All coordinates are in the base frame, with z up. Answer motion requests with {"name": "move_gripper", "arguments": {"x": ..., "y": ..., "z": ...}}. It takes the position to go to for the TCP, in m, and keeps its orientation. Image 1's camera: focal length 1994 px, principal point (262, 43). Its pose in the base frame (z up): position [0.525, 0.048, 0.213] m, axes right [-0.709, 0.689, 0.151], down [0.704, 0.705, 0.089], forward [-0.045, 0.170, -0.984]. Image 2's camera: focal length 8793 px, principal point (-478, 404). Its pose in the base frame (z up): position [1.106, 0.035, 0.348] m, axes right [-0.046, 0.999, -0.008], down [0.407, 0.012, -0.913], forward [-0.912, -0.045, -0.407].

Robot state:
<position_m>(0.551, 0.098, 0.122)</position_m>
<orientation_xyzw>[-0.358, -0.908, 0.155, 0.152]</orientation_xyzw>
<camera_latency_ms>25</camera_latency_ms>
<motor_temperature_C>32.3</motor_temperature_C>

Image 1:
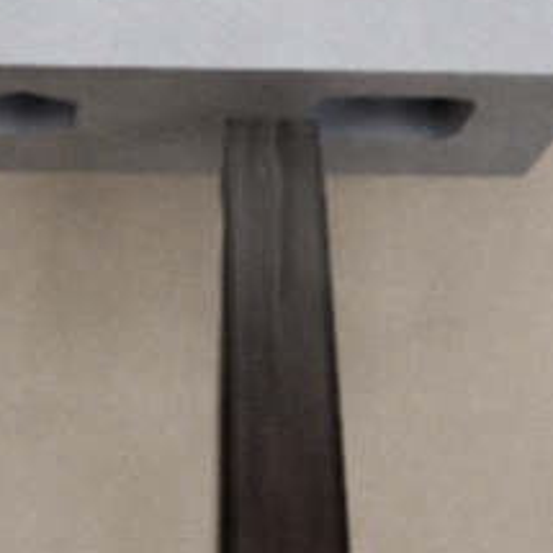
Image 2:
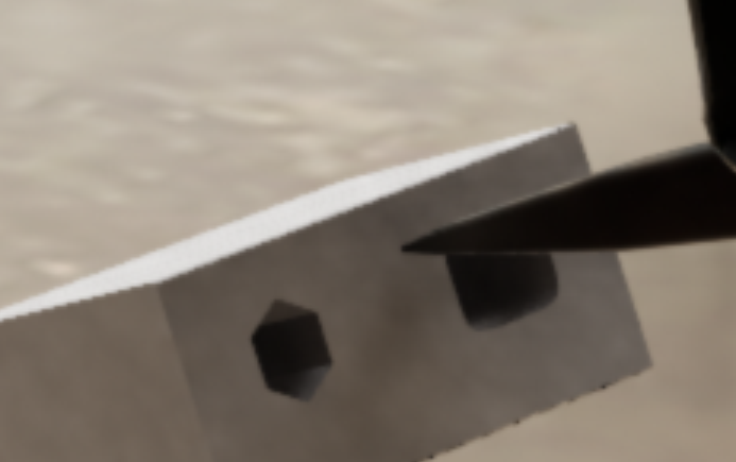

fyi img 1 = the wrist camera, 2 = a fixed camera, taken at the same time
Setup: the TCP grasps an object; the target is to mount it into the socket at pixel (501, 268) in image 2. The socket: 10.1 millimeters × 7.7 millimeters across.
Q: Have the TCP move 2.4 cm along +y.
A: {"name": "move_gripper", "arguments": {"x": 0.551, "y": 0.122, "z": 0.122}}
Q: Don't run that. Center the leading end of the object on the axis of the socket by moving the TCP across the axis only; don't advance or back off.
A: {"name": "move_gripper", "arguments": {"x": 0.547, "y": 0.105, "z": 0.118}}
